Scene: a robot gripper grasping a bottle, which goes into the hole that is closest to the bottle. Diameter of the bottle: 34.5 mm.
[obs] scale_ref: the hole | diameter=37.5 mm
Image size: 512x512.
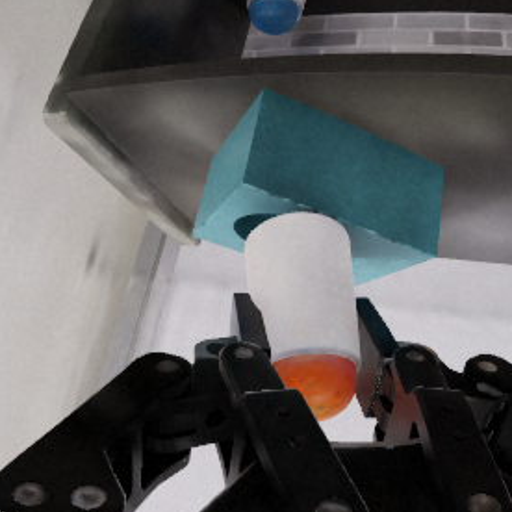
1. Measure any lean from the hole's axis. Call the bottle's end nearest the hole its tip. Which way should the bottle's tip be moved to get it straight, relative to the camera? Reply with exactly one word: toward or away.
toward
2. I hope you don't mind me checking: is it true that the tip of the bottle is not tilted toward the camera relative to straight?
Yes
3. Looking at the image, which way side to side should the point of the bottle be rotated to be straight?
Right
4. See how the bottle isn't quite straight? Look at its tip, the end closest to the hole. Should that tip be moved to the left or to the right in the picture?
Right
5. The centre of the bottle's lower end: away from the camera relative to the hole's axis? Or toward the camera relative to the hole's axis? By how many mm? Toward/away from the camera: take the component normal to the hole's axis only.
Toward, 11.6 mm
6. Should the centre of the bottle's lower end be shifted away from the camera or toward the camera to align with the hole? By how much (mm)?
Away, 11.6 mm
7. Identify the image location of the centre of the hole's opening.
(285, 237)
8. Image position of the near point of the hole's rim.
(288, 216)
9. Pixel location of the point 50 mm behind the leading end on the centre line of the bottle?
(309, 387)
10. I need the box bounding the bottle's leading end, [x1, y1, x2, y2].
[244, 210, 348, 272]
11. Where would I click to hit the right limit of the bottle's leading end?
(347, 244)
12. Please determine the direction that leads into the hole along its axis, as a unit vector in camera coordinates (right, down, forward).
[0.24, -0.93, 0.26]
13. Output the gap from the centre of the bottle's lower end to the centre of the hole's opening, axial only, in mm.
5.9 mm
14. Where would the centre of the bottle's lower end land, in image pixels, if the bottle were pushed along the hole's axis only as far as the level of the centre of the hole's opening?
(299, 227)
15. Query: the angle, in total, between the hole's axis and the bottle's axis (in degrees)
21 degrees
